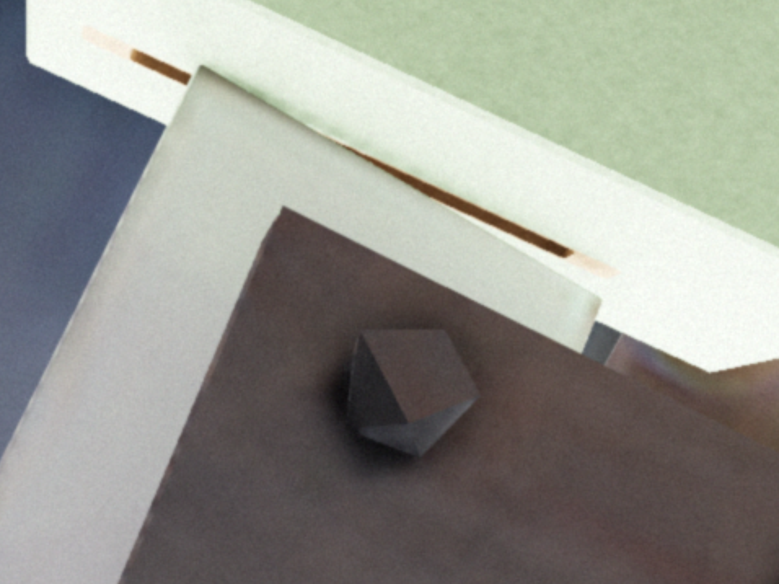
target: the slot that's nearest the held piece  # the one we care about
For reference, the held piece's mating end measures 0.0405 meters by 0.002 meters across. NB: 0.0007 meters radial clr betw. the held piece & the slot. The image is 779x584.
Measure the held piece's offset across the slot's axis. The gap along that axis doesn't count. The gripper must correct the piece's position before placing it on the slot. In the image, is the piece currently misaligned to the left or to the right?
To the right
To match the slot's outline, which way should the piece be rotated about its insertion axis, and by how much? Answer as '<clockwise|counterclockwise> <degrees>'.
counterclockwise 6
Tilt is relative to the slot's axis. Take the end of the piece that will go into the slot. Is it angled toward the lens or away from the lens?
Away from the lens
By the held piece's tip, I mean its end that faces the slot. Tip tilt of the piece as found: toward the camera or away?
As found, the tip is tilted 3° away from the camera.
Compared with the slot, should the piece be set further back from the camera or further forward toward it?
Further back
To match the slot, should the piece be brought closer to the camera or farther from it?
Farther
